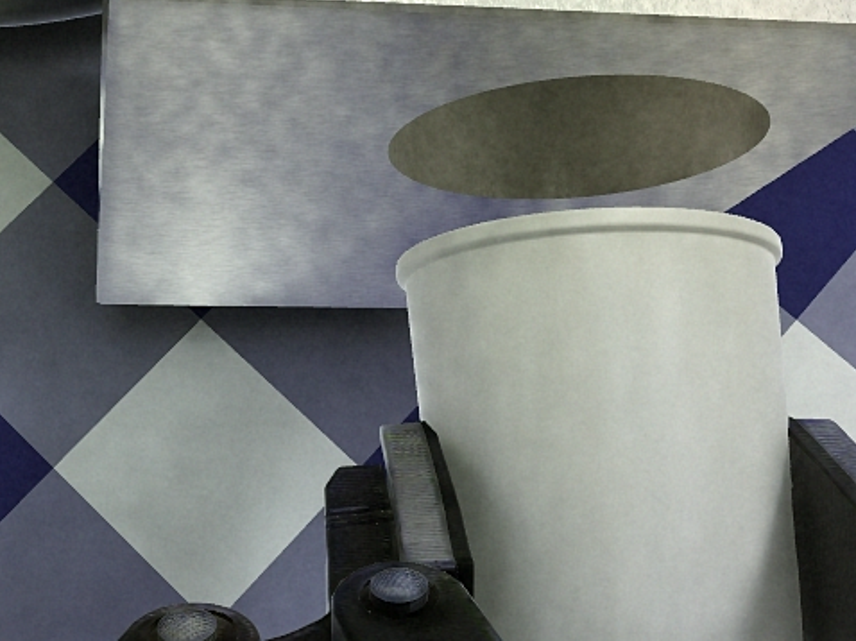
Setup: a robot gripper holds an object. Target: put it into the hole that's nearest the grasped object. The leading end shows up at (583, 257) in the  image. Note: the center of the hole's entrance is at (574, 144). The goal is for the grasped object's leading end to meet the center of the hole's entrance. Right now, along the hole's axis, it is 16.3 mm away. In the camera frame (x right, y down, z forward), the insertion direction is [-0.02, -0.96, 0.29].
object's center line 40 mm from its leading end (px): (613, 595)
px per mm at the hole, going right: 7.9
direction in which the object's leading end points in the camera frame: [-0.02, -0.96, 0.28]
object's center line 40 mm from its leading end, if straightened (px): (613, 595)
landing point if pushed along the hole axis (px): (572, 132)

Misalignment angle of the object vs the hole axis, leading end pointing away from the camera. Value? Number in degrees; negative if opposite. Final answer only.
-1

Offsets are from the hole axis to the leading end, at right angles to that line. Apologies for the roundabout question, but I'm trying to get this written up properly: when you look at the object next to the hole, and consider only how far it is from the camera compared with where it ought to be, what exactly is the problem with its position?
It's too close to the camera

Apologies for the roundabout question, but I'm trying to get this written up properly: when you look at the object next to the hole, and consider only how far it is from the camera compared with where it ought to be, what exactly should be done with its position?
Move it farther from the camera
